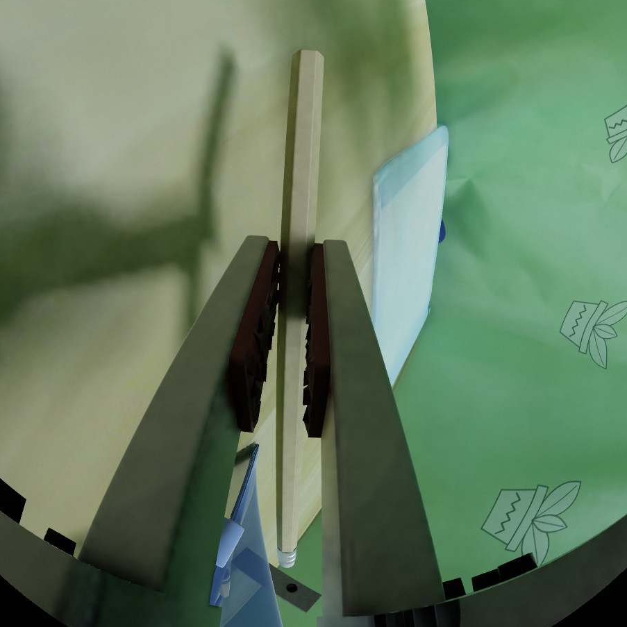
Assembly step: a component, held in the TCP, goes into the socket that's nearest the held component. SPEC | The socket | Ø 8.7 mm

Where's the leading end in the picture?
x=286, y=562
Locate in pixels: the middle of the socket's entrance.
x=291, y=587
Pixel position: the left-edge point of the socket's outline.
x=286, y=587
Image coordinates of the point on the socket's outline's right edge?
x=297, y=588
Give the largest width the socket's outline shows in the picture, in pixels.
11
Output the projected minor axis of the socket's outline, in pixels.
9
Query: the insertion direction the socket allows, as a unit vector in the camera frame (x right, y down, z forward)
[-0.03, 0.93, 0.36]
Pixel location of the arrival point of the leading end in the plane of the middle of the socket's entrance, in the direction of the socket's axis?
x=291, y=588
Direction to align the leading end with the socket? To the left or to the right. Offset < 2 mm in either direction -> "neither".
neither
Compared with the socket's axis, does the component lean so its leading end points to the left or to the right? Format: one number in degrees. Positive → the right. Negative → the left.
-1.3
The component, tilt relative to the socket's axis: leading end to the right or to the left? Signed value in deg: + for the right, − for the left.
-1.3
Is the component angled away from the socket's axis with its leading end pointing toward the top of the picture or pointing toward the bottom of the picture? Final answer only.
Down
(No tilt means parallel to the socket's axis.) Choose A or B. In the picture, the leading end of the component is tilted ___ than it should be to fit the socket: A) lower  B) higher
A
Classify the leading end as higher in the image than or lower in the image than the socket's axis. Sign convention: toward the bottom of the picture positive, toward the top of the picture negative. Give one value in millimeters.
0.6
